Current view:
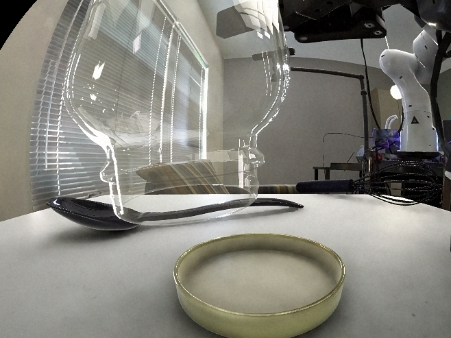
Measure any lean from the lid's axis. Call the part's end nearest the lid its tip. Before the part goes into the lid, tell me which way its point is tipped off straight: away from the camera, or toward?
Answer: Away
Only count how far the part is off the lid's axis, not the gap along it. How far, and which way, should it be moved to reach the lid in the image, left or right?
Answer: 28.2 mm right
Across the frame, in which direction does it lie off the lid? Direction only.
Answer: left
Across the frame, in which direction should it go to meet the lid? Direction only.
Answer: right
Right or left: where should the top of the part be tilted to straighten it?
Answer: right
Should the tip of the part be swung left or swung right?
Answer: It should be swung left.
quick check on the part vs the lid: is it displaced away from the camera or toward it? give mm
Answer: away from the camera, 11.3 mm
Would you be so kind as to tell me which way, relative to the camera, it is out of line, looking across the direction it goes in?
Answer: Away from the camera
